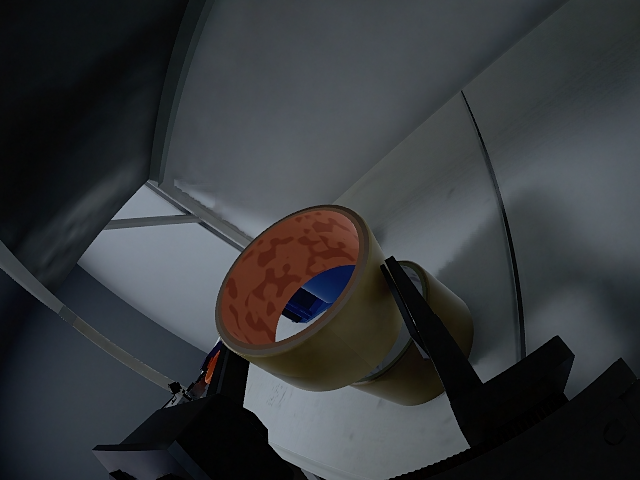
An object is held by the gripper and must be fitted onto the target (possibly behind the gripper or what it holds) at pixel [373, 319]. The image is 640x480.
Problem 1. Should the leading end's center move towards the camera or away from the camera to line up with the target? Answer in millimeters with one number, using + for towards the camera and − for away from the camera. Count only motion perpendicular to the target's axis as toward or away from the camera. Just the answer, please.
0.8

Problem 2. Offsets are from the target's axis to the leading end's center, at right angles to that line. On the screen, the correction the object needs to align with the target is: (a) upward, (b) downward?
(a) upward

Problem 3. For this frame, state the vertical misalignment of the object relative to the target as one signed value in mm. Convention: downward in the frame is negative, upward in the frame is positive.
-12.0 mm

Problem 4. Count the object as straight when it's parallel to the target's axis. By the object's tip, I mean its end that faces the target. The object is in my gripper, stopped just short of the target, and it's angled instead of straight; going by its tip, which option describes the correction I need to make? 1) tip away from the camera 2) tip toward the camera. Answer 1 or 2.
2

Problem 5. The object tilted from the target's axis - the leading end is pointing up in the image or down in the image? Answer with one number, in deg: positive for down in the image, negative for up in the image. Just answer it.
11.3
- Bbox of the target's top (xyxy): [329, 259, 428, 386]
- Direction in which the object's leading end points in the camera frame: [0.49, 0.66, 0.57]
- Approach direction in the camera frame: [0.80, 0.55, 0.26]
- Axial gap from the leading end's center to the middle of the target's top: 25.0 mm
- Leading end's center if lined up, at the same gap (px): [341, 300]
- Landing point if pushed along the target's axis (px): [362, 336]
